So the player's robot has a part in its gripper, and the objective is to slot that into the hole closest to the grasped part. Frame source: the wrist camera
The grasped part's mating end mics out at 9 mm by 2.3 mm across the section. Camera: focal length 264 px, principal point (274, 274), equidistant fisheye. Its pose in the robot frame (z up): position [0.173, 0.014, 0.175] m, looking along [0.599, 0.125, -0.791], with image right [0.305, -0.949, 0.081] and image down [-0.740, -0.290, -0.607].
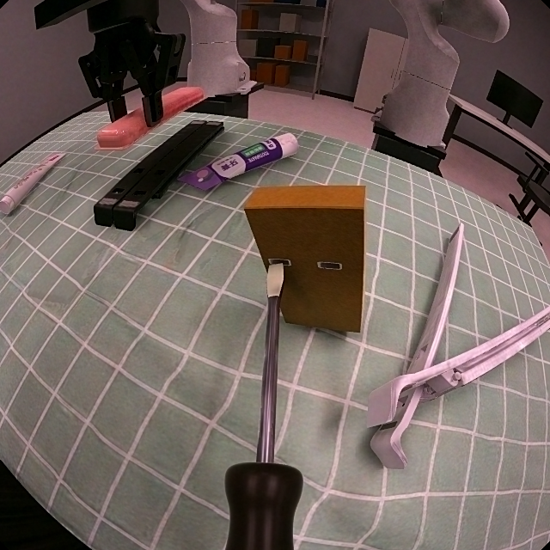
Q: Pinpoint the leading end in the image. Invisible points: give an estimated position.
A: (276, 264)
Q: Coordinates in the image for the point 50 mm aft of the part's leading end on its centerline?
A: (271, 341)
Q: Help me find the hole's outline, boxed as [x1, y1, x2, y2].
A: [269, 258, 289, 265]
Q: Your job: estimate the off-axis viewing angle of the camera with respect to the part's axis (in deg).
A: 38.9°
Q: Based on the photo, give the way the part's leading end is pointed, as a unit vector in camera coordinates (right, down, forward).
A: [0.04, -0.66, 0.75]
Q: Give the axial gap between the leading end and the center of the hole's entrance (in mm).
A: 2.3 mm
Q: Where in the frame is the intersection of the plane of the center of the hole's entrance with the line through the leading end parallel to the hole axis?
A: (277, 261)
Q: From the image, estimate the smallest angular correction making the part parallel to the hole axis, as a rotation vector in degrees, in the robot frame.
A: [0, -11, -14]
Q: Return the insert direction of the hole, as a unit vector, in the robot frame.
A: [1.00, 0.00, 0.00]
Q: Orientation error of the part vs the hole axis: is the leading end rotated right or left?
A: Left
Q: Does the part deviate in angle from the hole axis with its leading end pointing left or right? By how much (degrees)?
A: Left, 12.3°
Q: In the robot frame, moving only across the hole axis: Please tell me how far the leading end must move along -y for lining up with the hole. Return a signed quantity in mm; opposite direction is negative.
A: 1.3
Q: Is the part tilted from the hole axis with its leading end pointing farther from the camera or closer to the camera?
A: Farther
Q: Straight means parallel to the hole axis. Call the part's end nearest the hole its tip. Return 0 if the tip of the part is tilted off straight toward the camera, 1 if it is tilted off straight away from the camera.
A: 1
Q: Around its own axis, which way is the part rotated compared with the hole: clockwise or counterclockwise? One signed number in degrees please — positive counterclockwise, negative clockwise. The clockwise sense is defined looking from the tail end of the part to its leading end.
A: 1.8
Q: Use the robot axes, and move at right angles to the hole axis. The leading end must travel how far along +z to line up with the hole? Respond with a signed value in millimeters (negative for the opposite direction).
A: 0.3
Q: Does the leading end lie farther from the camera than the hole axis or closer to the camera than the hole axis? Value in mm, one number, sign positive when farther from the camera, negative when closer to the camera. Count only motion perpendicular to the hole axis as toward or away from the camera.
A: 0.5
